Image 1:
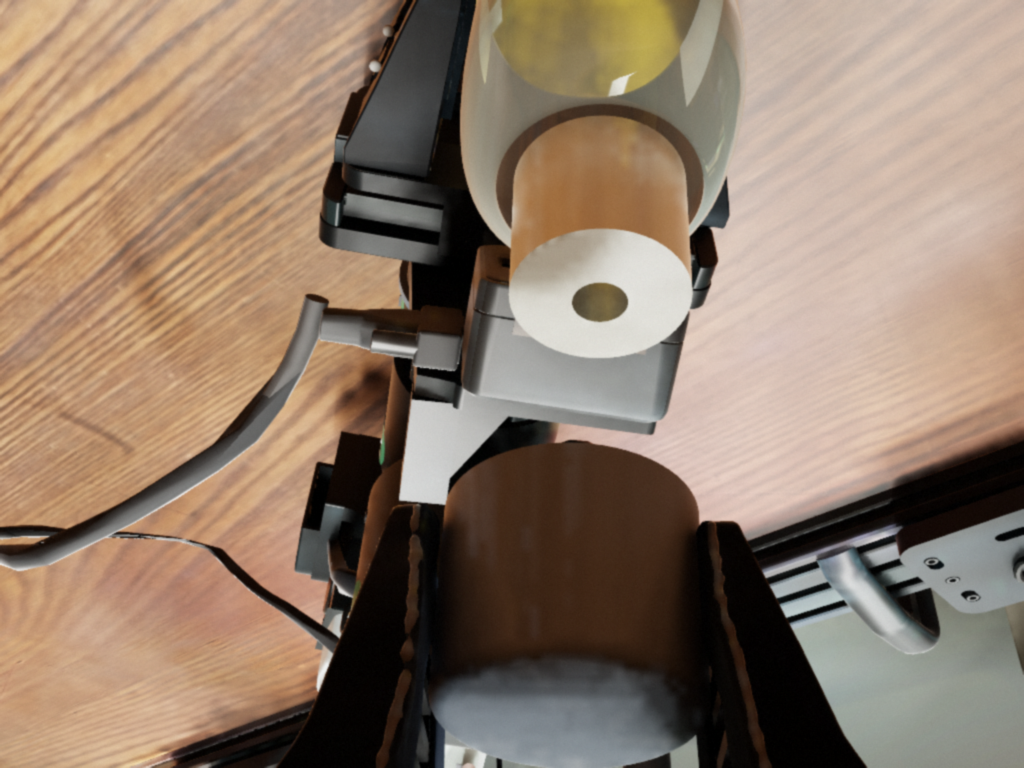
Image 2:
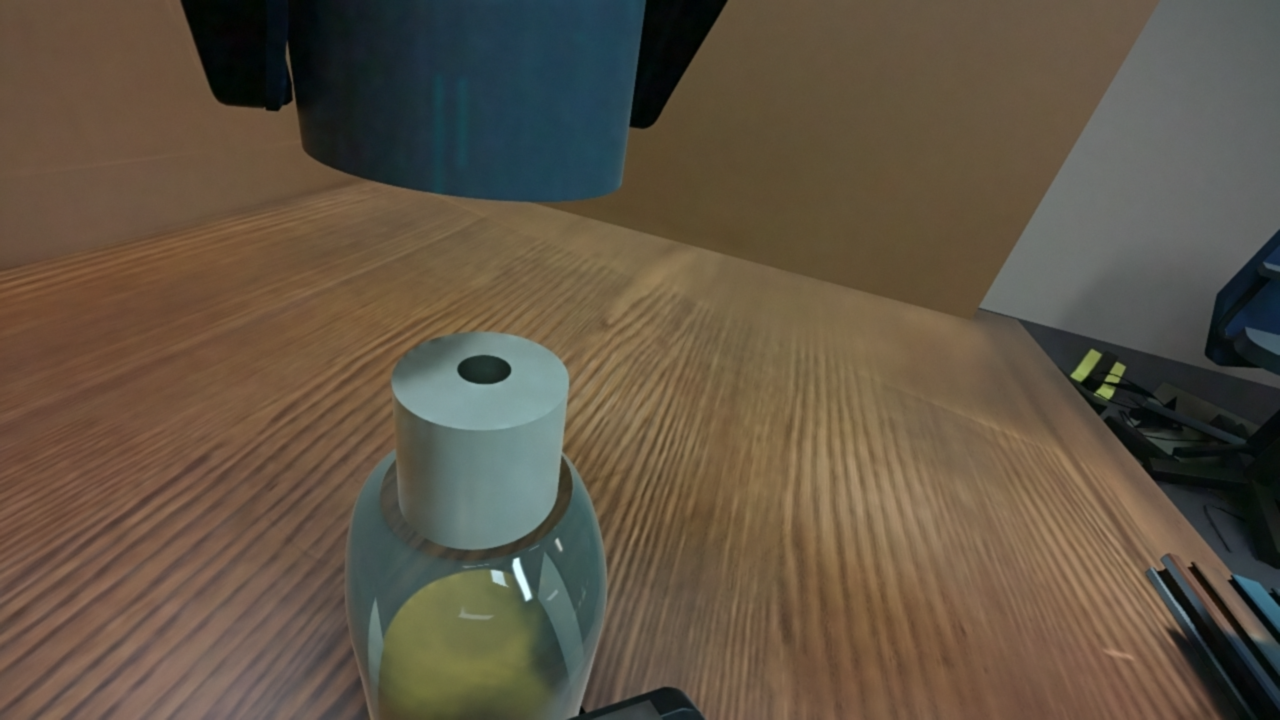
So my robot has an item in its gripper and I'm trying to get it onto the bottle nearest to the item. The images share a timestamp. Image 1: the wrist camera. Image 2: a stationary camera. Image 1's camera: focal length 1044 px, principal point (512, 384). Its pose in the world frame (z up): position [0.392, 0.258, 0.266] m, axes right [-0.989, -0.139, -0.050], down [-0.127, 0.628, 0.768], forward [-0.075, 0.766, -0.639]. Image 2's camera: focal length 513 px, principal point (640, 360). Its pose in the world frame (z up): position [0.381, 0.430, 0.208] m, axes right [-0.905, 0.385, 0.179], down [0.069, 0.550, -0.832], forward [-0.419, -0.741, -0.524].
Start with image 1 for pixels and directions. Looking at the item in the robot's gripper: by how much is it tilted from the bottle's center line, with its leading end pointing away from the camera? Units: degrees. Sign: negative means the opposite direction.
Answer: 1
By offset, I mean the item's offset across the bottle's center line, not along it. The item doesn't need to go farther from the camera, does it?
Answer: No, it doesn't.
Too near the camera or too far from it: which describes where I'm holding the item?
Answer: Too far from it.
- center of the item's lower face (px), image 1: (570, 520)
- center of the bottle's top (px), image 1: (600, 302)
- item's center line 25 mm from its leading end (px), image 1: (568, 708)
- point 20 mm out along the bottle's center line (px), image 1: (600, 412)
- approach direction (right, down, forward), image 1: [0.05, -0.77, 0.64]
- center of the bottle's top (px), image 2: (484, 369)
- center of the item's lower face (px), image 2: (476, 157)
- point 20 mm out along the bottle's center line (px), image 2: (487, 246)
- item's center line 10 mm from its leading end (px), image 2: (477, 52)
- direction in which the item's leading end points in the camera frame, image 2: [-0.17, 0.84, 0.51]
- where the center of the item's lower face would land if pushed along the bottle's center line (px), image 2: (473, 396)
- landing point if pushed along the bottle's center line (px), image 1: (574, 330)
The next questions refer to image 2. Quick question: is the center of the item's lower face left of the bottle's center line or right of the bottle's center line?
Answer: left
